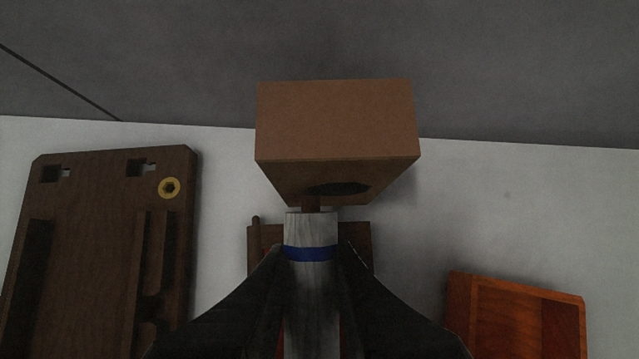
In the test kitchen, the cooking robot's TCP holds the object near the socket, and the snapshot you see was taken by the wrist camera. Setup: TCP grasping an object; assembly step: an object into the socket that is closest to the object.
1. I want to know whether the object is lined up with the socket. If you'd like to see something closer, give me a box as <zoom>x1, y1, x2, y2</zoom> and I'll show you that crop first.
<zoom>160, 39, 480, 359</zoom>
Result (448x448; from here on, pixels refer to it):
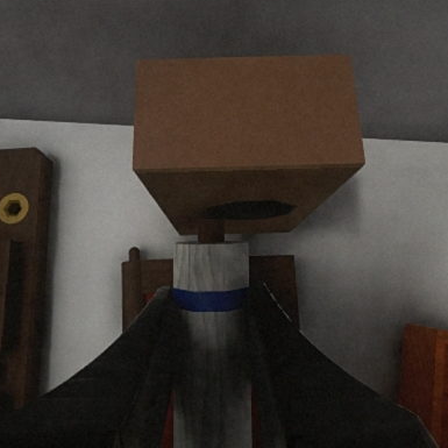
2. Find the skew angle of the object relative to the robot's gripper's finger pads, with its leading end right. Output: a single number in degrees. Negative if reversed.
1
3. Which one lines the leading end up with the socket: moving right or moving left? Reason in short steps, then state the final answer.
Leading end at [210, 218], socket at [251, 211]
Gap along the axis ≈ 1.5 mm
Pushed straight in, it lands at [210, 213]
Its miss has a component of 40.3 px left
Scale that way ≈ 3.0 px/mm
Offset = 40.3 / 3.0 = 13.4 mm
So: Right
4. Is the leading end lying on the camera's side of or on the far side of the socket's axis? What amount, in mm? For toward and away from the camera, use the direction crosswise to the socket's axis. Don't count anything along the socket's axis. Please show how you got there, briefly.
Leading end at [210, 218], socket at [251, 211]
Gap along the axis ≈ 1.5 mm
Pushed straight in, it lands at [210, 213]
Its miss has a component of 1.1 px away from the camera
Scale that way ≈ 0.64 px/mm
Offset = 1.1 / 0.64 = 1.7 mm
So: Far side, 1.7 mm
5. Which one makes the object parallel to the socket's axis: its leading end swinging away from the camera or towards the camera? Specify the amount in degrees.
Away, 10°
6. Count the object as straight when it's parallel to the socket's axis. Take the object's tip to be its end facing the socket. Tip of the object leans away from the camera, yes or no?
No
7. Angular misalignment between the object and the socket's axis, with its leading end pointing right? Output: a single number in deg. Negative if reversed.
1
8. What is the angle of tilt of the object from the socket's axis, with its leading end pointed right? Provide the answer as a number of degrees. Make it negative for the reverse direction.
1
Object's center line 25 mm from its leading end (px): [211, 294]
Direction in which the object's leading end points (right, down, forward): [-0.01, -1.00, 0.08]
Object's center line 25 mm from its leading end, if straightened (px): [212, 295]
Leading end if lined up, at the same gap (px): [251, 215]
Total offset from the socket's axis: 13.5 mm
